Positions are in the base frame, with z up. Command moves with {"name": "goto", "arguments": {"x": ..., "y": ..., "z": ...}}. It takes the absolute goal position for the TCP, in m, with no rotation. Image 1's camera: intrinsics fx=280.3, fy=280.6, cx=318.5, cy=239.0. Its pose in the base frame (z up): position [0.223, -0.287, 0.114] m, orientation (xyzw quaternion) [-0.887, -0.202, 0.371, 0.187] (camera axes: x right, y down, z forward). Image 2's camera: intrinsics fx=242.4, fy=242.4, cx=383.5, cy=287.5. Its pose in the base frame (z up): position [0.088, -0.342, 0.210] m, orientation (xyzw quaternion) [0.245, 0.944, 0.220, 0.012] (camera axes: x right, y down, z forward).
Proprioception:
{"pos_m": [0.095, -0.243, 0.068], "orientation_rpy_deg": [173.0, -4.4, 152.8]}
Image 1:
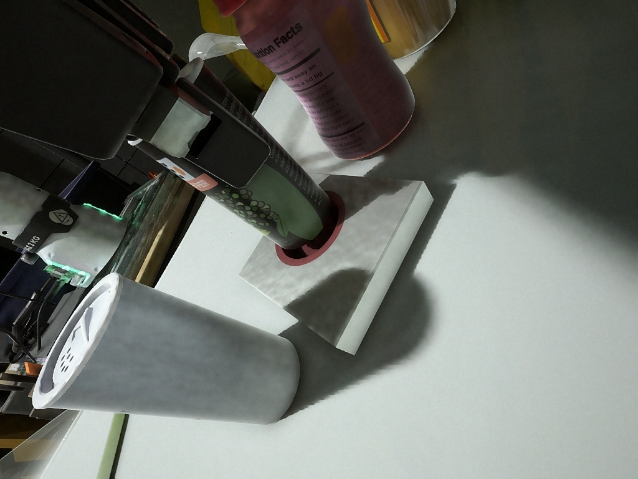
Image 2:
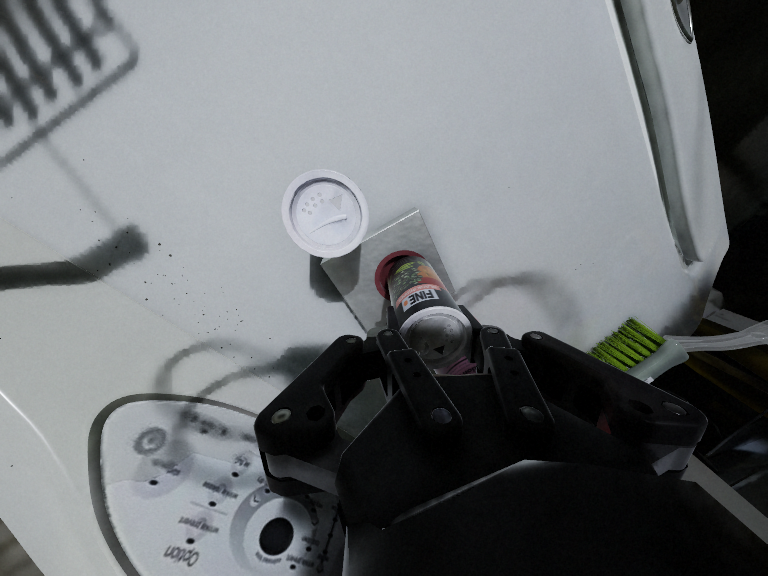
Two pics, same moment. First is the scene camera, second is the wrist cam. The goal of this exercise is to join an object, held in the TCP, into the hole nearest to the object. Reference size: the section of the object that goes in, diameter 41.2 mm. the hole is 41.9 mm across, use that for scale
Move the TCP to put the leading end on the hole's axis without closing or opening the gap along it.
{"name": "goto", "arguments": {"x": 0.101, "y": -0.246, "z": 0.068}}
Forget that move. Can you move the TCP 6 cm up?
{"name": "goto", "arguments": {"x": 0.095, "y": -0.243, "z": 0.128}}
